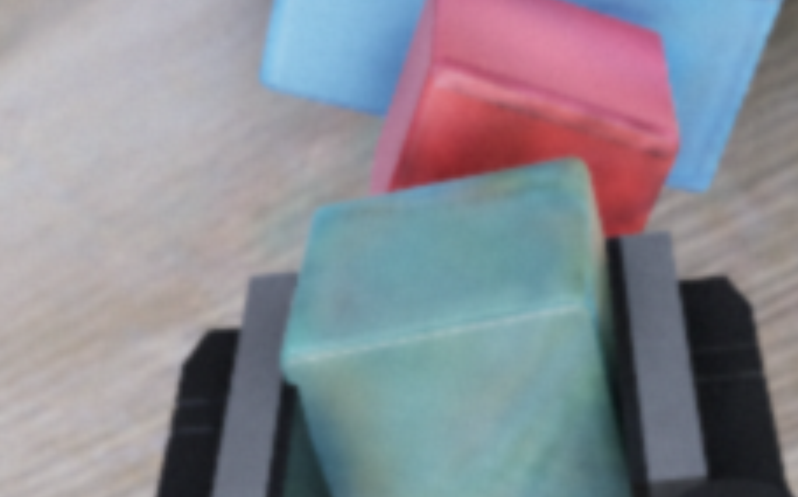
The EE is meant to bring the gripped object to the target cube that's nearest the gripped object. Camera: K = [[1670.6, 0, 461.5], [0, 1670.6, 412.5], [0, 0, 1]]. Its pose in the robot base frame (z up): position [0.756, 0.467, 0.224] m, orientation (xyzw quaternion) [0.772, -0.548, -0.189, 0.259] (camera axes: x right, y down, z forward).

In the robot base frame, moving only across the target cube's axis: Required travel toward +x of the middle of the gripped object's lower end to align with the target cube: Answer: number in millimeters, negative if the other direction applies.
6.9

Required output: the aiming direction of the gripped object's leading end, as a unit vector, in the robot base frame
[0.00, -0.02, -1.00]

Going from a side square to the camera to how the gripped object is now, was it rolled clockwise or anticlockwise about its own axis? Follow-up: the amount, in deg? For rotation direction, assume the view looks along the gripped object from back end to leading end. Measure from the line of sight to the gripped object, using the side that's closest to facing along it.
Anticlockwise, 14.9 degrees

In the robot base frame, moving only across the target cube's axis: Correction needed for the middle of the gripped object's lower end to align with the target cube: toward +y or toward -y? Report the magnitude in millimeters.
-y, 2.2 mm

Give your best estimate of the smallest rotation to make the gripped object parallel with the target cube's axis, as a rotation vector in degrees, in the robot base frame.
[1, 0, 0]

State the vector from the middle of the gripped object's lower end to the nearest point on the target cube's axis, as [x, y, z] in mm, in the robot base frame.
[6.9, -2.2, 0.0]

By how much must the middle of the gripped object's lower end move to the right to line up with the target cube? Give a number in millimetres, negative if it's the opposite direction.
4.5

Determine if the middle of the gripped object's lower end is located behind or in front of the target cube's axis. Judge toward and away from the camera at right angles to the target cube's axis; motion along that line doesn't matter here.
Behind

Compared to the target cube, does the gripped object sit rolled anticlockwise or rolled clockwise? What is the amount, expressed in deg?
Anticlockwise, 32.6 degrees

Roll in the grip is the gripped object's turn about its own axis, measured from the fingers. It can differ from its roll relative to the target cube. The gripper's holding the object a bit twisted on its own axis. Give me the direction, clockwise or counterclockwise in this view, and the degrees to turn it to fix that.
Clockwise, 5.5°

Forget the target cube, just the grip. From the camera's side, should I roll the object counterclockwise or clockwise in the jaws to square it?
clockwise

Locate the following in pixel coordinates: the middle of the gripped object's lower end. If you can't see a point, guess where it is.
[476, 290]

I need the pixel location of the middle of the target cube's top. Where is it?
[516, 215]

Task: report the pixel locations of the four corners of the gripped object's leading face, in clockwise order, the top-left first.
[307, 204], [587, 148], [635, 370], [379, 416]

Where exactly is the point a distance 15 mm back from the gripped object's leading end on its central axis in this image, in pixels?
[474, 368]

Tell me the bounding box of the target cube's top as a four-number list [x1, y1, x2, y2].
[353, 65, 687, 348]

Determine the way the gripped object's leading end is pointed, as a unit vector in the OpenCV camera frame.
[0.03, -0.60, 0.80]

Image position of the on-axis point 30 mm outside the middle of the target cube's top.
[521, 372]

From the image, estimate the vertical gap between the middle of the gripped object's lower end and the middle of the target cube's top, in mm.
6.5 mm

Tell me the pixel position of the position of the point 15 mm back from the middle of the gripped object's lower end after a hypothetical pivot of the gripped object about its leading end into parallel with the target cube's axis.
[476, 369]

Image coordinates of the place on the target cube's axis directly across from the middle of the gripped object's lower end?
[517, 245]

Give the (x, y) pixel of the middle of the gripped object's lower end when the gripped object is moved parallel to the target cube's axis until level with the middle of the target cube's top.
[477, 259]
